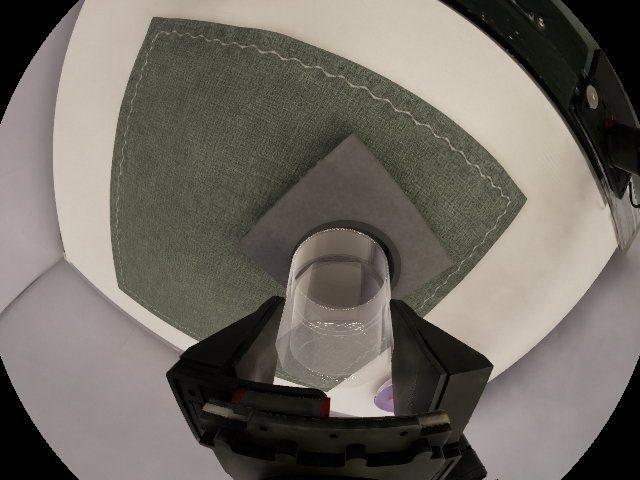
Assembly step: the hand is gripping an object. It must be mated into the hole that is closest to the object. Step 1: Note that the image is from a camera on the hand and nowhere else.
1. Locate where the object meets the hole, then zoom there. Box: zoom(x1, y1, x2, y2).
zoom(230, 160, 460, 390)
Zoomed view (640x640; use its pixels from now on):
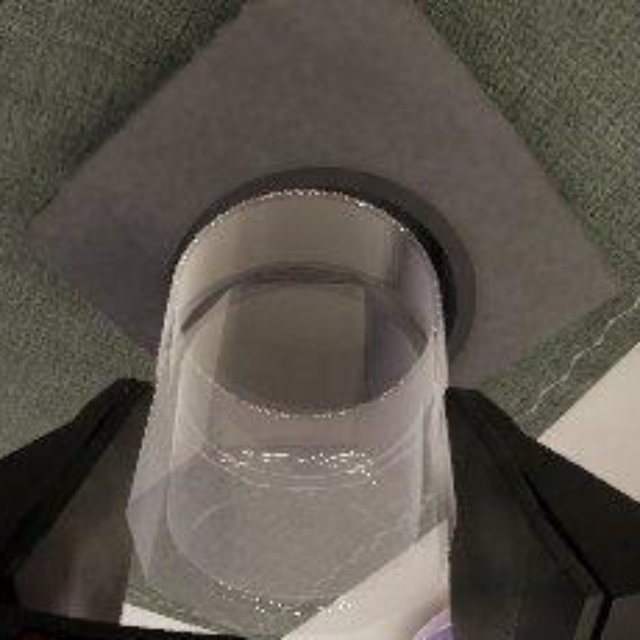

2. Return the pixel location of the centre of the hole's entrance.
[321, 311]

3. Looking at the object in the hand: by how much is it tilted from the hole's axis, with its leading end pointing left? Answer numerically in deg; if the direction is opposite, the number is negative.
1

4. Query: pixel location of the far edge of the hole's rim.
[314, 409]

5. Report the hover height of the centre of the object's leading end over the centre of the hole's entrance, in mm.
3.4 mm

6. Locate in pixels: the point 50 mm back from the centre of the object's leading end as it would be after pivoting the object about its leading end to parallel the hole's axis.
[295, 436]

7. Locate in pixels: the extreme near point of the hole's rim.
[329, 186]

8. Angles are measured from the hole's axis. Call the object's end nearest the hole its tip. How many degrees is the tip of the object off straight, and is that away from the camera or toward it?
3°, away from the camera

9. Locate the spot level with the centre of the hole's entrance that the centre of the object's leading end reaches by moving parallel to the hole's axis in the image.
[305, 310]

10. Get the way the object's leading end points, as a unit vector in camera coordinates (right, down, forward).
[0.10, -0.41, 0.91]
